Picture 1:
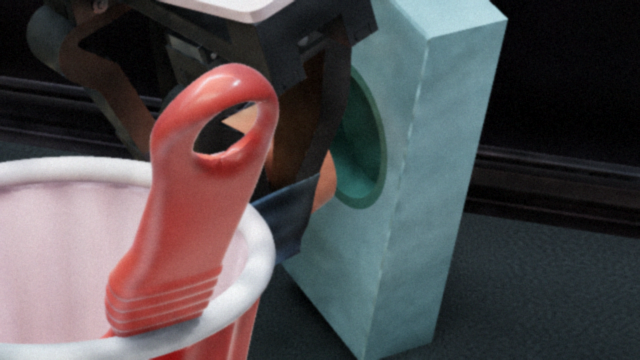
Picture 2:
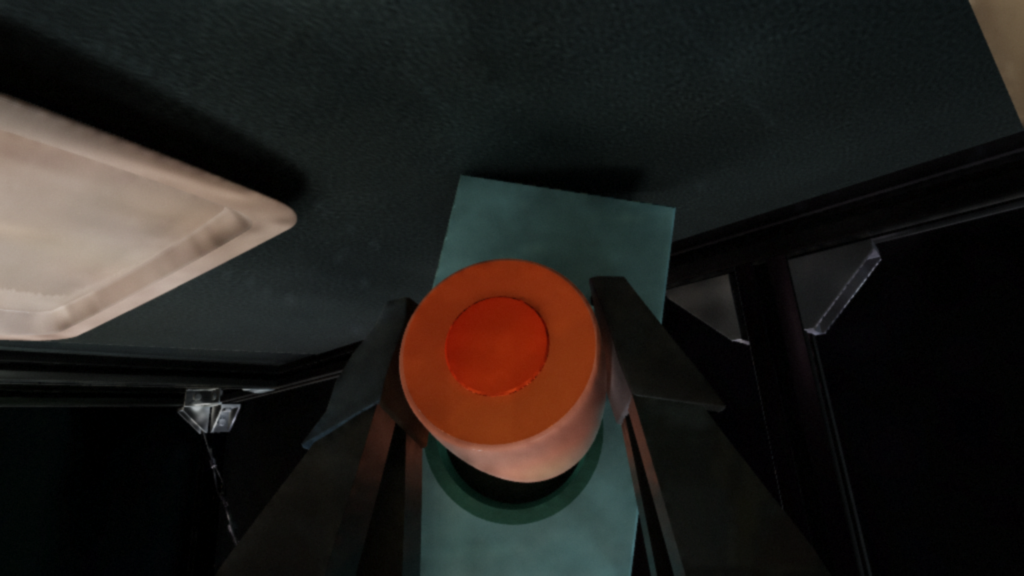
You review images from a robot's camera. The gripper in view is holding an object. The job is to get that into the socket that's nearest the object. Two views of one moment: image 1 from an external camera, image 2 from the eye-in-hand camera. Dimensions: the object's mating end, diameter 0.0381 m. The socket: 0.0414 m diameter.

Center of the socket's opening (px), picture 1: (343, 132)
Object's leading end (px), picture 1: (300, 149)
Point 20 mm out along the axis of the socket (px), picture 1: (287, 147)
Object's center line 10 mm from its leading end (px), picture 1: (274, 163)
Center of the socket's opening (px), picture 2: (512, 425)
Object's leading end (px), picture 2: (527, 404)
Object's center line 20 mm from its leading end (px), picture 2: (514, 379)
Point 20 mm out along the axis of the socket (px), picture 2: (507, 424)
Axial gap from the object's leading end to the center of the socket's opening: 12.7 mm
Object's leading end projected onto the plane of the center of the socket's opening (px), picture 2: (529, 407)
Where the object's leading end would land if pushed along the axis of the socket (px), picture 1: (335, 139)
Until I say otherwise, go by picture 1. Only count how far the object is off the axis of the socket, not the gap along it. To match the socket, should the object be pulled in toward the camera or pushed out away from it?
Pulled in
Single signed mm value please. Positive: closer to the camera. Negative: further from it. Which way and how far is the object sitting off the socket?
-6.3
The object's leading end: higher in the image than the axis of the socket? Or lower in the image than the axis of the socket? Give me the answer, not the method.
Lower
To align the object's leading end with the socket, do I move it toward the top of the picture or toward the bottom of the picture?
Up
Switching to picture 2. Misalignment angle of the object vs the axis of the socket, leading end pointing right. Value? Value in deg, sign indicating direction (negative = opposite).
7
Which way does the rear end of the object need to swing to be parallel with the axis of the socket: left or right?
Right
